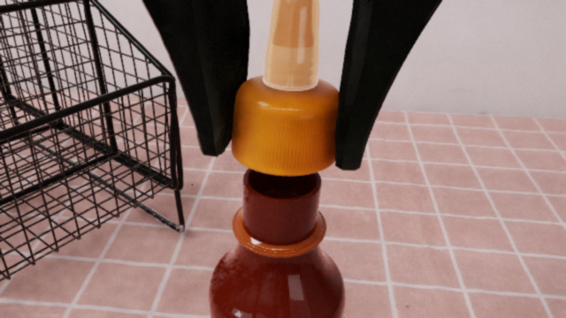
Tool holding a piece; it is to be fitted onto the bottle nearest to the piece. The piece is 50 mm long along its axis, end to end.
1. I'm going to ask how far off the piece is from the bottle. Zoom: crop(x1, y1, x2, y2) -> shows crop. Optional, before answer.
crop(140, 0, 430, 290)
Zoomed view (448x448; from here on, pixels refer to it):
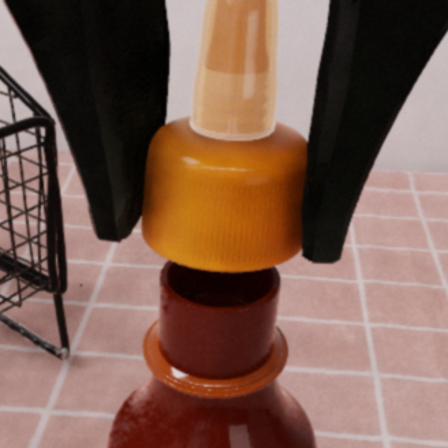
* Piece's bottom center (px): (223, 233)
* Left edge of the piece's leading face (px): (141, 228)
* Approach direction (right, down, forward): [-0.04, 0.86, 0.52]
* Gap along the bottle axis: 10.0 mm
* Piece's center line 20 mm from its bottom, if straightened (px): (228, 138)
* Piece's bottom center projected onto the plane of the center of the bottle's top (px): (221, 275)
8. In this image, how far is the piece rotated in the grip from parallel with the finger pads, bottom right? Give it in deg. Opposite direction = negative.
-0.3
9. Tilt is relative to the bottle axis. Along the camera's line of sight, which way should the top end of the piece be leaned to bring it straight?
Toward the camera
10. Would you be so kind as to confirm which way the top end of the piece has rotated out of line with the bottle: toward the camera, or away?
Away
